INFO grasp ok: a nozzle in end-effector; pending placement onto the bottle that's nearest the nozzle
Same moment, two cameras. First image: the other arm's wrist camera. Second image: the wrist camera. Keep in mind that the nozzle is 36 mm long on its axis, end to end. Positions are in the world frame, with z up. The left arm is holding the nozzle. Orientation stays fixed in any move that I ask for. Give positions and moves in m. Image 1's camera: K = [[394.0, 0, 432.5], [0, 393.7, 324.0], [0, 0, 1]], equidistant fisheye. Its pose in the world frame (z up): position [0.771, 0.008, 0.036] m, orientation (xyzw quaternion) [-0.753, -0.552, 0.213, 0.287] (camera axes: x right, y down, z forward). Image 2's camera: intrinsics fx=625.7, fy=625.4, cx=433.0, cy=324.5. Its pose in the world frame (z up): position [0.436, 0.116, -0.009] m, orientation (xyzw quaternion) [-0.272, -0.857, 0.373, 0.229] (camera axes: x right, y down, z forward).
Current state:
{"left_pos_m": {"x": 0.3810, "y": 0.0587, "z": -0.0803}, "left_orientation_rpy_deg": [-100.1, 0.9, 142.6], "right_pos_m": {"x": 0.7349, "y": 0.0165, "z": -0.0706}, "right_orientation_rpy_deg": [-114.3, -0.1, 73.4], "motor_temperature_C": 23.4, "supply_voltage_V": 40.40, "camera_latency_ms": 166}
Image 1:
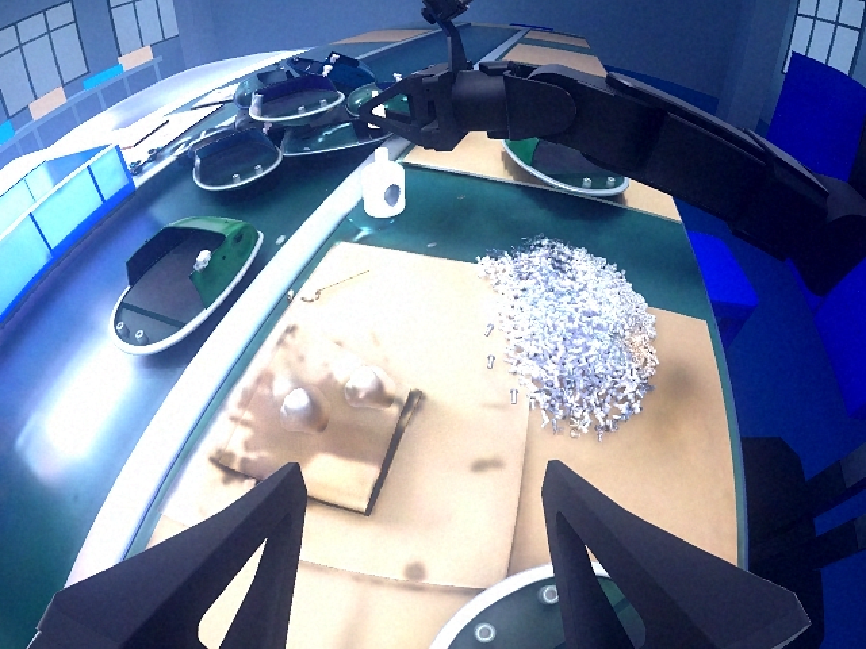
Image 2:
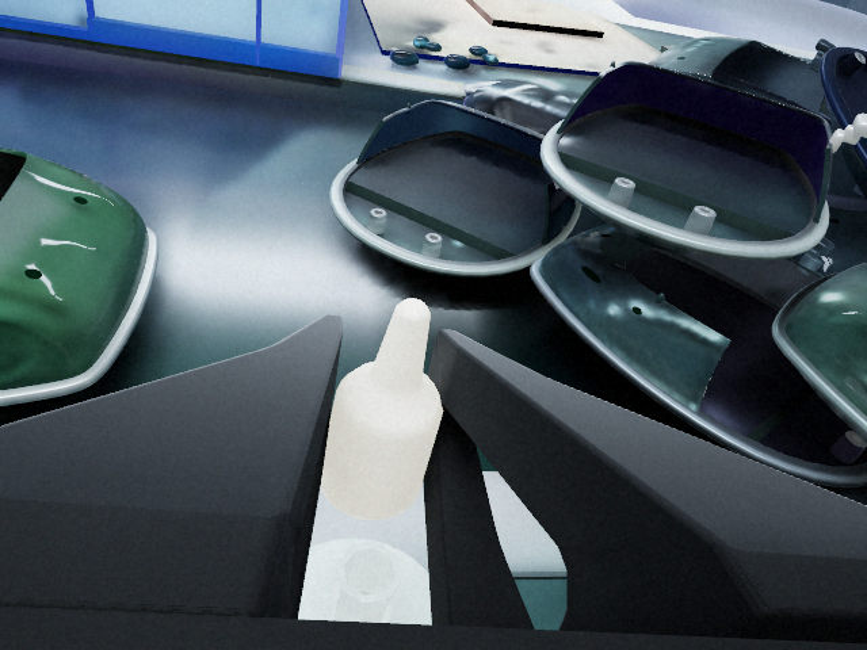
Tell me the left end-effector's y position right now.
0.0587 m
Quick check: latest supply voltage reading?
40.40 V
